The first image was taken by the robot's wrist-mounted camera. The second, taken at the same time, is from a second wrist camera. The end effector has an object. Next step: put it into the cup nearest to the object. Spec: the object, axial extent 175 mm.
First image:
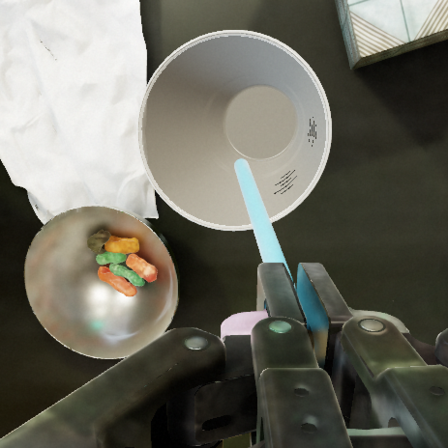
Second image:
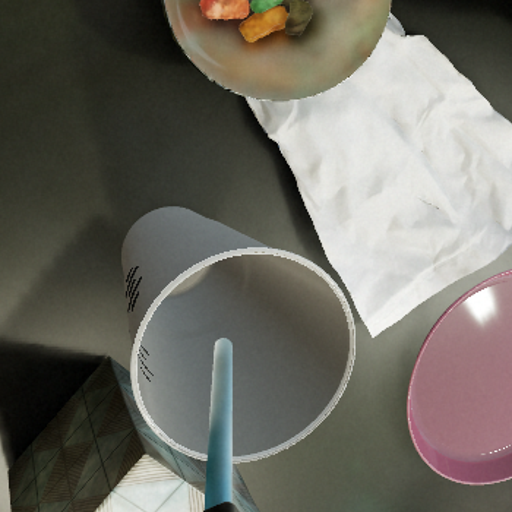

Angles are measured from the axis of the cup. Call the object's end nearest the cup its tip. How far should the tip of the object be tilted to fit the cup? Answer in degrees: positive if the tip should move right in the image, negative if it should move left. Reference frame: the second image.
-16°

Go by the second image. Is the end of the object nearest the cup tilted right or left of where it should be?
right

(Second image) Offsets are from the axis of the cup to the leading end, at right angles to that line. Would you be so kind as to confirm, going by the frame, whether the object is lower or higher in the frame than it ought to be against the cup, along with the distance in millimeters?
Higher, 10.8 mm

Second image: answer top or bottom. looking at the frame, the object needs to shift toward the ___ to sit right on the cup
bottom

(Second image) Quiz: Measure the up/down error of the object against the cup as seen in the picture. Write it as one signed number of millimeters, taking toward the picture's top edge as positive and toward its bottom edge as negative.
+10.8 mm

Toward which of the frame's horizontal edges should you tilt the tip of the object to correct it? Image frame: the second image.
Toward the top edge

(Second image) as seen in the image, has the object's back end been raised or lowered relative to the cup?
it's been raised.

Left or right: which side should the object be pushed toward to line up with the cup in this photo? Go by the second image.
right

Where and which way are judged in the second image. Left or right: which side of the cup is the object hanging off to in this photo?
left

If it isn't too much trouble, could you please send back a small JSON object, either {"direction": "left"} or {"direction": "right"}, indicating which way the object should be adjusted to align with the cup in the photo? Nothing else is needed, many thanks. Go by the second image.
{"direction": "right"}
